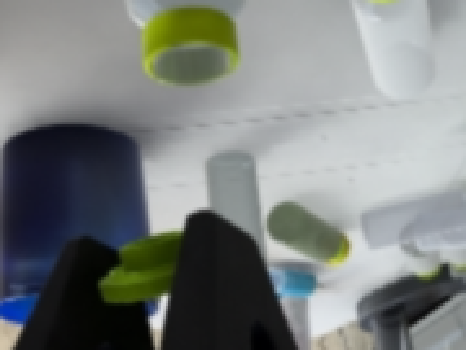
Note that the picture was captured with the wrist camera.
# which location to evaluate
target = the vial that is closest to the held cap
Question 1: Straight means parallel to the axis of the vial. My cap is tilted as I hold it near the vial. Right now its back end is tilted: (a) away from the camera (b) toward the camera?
a

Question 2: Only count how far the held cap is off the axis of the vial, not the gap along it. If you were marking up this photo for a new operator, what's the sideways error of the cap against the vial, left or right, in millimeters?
Left, 7.6 mm

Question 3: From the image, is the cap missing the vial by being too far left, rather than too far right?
Yes

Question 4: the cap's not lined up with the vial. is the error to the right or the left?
to the left

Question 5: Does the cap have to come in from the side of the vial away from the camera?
Yes

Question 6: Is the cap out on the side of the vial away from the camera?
Yes

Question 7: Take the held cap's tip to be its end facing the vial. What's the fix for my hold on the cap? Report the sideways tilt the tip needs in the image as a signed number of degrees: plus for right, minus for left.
11.2°

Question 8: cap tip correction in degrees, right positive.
11.2
